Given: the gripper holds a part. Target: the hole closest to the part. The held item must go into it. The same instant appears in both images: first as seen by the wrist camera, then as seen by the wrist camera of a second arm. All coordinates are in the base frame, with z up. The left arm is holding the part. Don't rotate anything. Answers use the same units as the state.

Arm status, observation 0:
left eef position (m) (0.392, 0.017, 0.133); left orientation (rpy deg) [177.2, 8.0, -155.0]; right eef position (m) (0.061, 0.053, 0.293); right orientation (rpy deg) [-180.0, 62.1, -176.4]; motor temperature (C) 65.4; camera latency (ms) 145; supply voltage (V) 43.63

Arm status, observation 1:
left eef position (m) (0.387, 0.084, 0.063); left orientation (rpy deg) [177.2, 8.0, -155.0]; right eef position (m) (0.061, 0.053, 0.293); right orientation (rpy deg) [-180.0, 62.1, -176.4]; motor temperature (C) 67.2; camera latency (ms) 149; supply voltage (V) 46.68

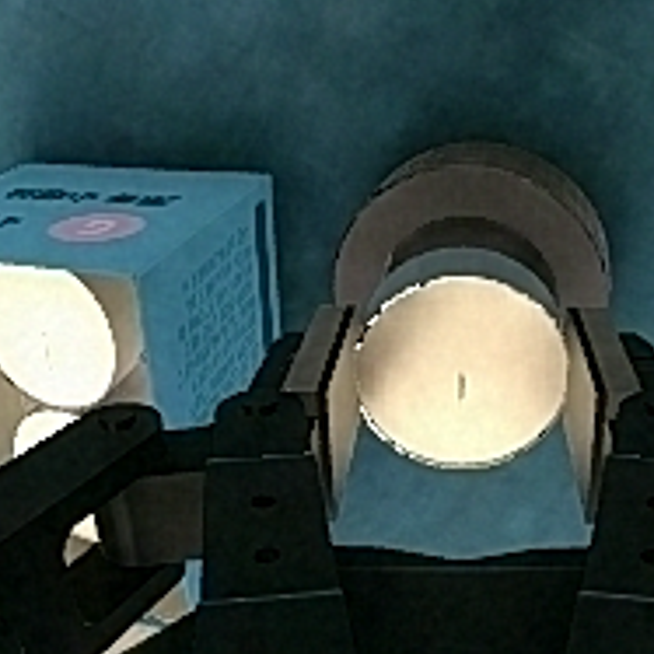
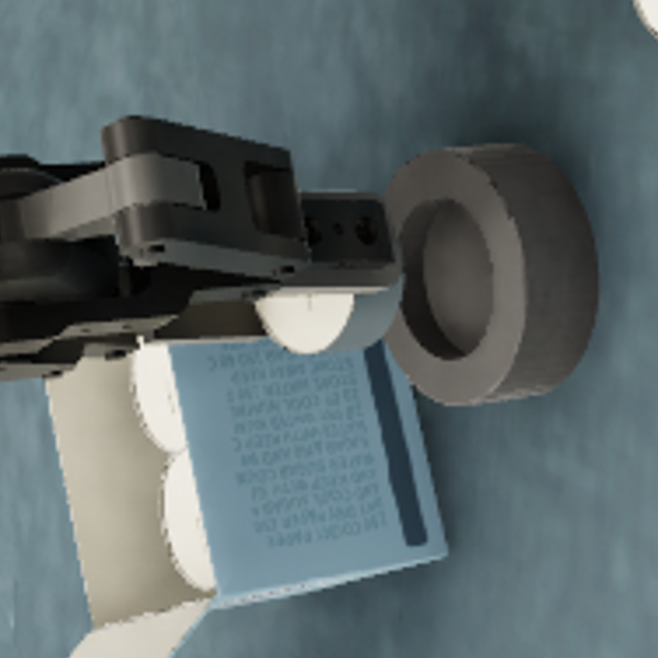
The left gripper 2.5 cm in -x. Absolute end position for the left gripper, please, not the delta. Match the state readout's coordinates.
(0.362, 0.084, 0.063)
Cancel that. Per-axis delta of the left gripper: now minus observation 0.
(-0.005, 0.067, -0.070)
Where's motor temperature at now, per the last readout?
67.2 C
